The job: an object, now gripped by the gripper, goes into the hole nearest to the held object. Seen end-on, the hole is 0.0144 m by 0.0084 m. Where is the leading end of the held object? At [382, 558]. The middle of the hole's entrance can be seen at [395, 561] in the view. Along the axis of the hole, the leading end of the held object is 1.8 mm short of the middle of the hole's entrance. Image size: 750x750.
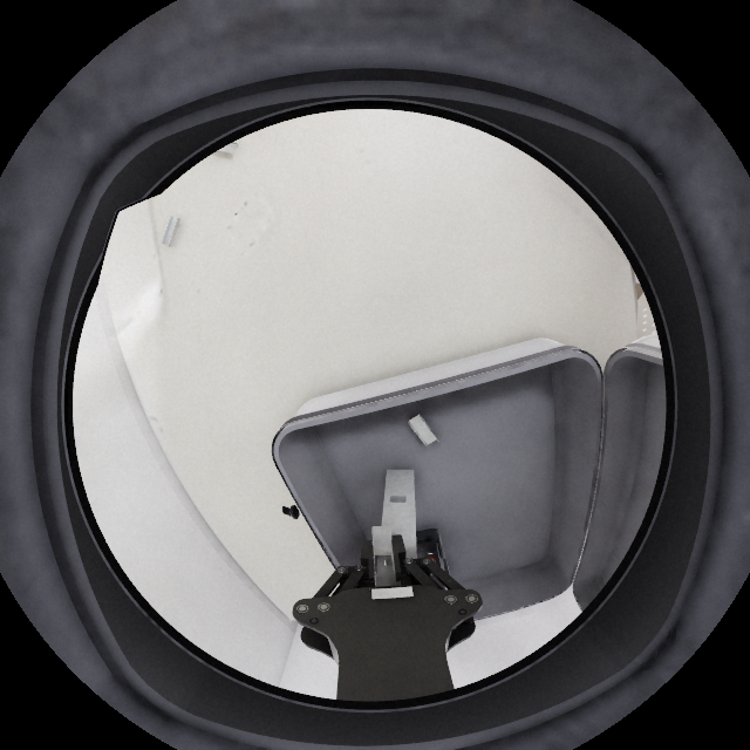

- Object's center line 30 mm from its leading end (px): [381, 531]
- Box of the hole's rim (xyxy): [384, 556, 405, 565]
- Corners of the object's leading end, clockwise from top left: [374, 554], [391, 554], [391, 561], [373, 561]
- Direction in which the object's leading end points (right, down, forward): [0.04, 0.95, 0.30]
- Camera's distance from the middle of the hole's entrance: 21.8 cm
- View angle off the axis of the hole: 36°
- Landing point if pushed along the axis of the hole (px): [383, 559]
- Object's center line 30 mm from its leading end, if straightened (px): [381, 531]
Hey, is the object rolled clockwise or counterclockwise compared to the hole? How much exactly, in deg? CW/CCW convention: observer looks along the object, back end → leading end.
Counterclockwise, 2°
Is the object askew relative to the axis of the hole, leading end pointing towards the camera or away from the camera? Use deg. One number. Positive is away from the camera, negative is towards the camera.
0
